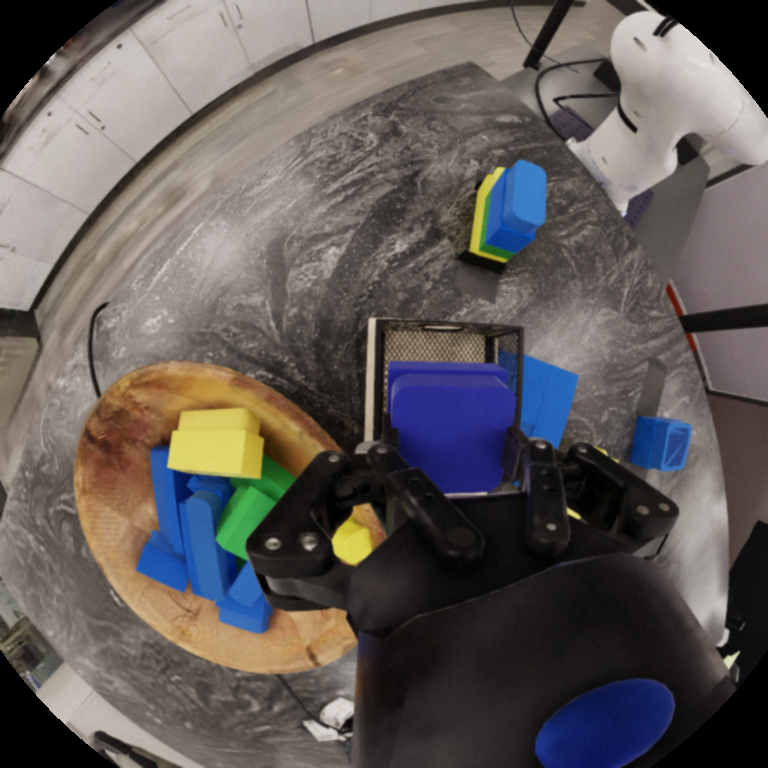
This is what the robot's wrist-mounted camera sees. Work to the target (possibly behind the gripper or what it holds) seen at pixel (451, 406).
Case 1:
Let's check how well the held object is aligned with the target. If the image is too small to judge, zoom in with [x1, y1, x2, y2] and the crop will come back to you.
[300, 260, 620, 580]
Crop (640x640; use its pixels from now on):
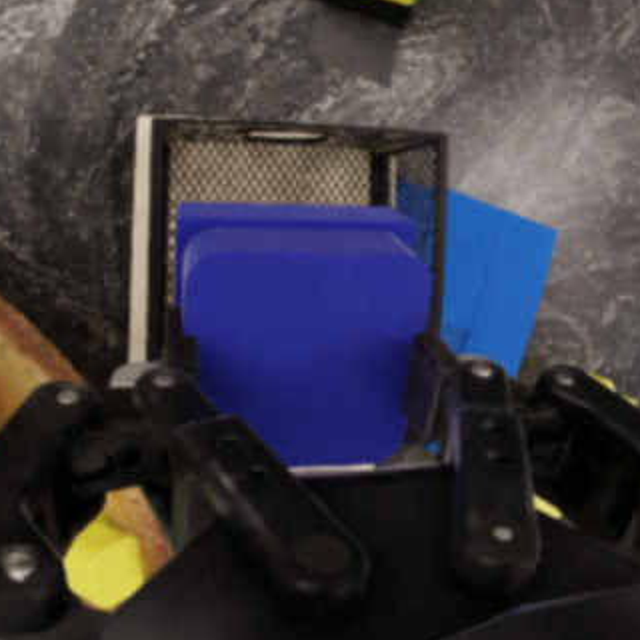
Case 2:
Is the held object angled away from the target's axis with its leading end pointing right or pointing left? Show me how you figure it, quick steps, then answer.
Leading end at (281, 308)
30 mm back along its center line: (299, 354)
If it were straight, that would be at (305, 324)
The difference has a component of 4.3 px left
At about 3.81 px/mm, that's 4.3 / 3.81 = 1.1 mm
Its back end leans asin(1.1 / 30) = 2° that way, so its leading end points right
Answer: right
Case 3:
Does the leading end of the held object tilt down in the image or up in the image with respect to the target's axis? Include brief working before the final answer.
Leading end at (281, 308)
30 mm back along its center line: (299, 354)
If it were straight, that would be at (305, 324)
The difference has a component of 29.9 px down in the image
At about 3.87 px/mm, that's 29.9 / 3.87 = 7.7 mm
Its back end leans asin(7.7 / 30) = 15° that way, so its leading end points up in the image
Answer: up
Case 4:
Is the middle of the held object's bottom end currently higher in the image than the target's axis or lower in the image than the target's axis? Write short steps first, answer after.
Leading end at (281, 308), target at (303, 292)
Gap along the axis ≈ 13.8 mm
Pushed straight in, it lands at (272, 301)
Its miss has a component of 9.4 px down in the image
Scale that way ≈ 3.11 px/mm
Offset = 9.4 / 3.11 = 3.0 mm
Answer: lower
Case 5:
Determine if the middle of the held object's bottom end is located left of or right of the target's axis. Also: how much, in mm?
10.2 mm left
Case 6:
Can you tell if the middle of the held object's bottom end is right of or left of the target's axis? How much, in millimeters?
10.2 mm left
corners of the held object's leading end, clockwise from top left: (176, 201), (395, 206), (368, 397), (172, 399)
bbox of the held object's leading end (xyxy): [172, 201, 395, 399]
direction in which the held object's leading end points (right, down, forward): [0.01, -0.31, 0.95]
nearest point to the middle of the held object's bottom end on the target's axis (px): (314, 297)
